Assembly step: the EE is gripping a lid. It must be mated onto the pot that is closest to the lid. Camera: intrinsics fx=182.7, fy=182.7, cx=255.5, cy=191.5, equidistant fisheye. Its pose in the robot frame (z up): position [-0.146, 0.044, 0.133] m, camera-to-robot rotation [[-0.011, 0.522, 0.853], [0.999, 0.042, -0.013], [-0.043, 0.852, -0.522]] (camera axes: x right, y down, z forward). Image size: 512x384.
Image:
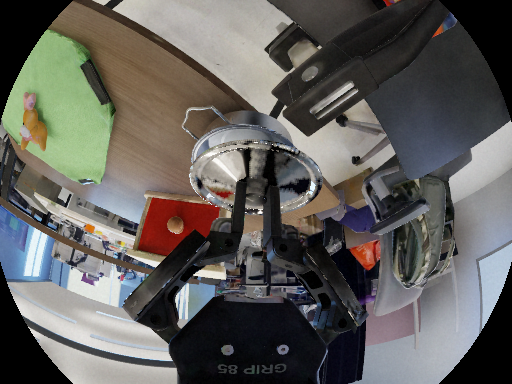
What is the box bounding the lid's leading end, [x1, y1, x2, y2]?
[198, 145, 313, 209]

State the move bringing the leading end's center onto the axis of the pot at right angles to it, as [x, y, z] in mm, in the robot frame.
[13.8, -10.4, 0.0]

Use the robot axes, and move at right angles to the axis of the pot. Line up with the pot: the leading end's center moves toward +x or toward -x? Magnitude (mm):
14 mm +x

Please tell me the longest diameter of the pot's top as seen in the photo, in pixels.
110

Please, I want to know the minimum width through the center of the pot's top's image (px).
71

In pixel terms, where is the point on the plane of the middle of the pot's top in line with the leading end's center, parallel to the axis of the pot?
[257, 158]

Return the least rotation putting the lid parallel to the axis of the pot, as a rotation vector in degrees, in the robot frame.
[0, -2, 0]

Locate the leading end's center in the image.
[255, 185]

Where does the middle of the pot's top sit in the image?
[245, 168]

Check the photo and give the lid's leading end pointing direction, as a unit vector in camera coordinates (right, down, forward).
[0.05, -0.87, 0.50]

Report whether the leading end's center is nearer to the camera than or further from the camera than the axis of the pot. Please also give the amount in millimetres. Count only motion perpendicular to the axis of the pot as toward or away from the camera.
14 mm nearer

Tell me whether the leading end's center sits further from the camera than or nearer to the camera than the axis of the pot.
nearer

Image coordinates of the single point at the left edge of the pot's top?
[192, 165]
